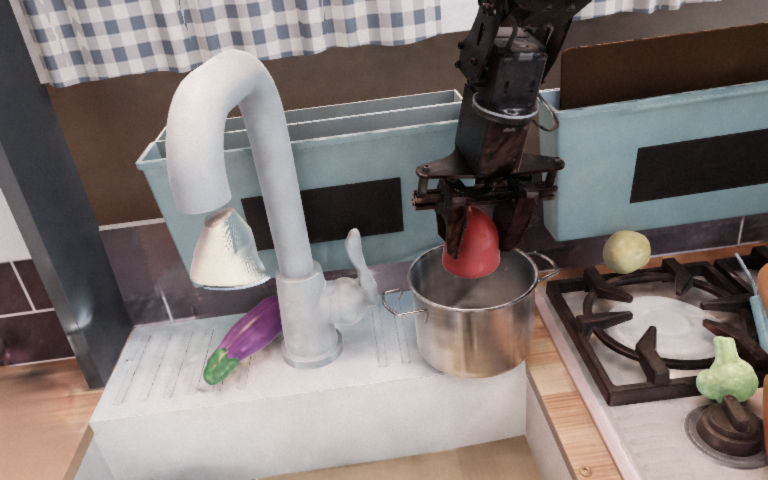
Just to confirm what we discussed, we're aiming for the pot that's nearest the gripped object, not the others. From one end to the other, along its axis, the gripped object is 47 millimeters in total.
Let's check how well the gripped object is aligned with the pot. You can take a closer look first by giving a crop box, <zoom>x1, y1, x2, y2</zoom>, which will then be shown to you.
<zoom>370, 100, 620, 350</zoom>
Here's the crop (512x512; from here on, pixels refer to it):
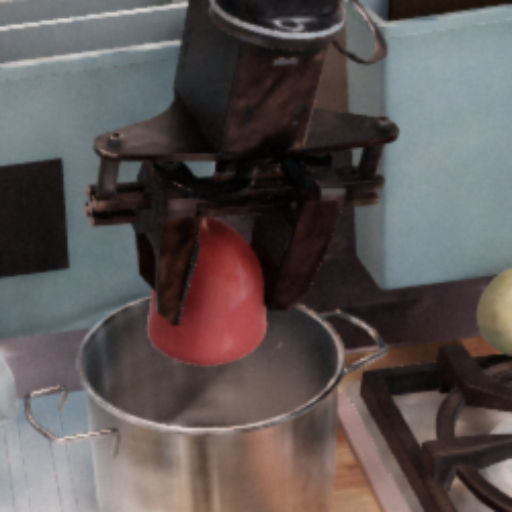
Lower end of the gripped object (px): [209, 339]
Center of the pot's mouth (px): [208, 352]
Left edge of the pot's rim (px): [82, 356]
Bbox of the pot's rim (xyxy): [82, 289, 339, 426]
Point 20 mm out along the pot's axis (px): [206, 303]
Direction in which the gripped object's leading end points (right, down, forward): [0.08, 0.90, 0.43]
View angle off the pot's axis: 58°
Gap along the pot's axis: 2.5 mm
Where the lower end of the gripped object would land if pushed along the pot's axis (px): [209, 345]
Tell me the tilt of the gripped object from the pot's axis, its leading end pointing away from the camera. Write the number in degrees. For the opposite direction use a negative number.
-4
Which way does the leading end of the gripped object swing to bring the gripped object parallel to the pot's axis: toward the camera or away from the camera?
Away
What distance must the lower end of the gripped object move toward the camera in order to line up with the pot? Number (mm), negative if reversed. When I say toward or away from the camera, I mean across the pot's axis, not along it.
4.4
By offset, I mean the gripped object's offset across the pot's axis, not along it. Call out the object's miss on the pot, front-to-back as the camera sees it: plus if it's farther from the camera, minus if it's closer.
+4.4 mm
